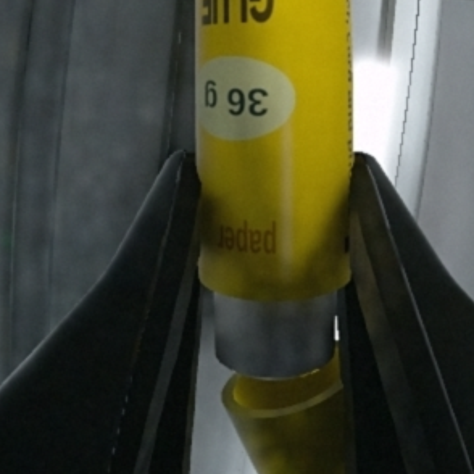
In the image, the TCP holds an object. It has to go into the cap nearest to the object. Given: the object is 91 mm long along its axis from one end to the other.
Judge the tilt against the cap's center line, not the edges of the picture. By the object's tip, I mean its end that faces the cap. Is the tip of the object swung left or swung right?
It's swung left.
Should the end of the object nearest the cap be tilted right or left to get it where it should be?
right
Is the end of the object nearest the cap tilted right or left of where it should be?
left
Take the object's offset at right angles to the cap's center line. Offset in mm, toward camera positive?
5.3 mm
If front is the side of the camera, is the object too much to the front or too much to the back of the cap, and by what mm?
Too much to the front, 5.3 mm.
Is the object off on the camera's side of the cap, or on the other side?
the camera's side
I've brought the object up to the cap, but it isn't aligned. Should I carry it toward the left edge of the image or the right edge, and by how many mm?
The right edge, 1.0 mm
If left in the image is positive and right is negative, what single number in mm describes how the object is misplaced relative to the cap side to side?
+1.0 mm
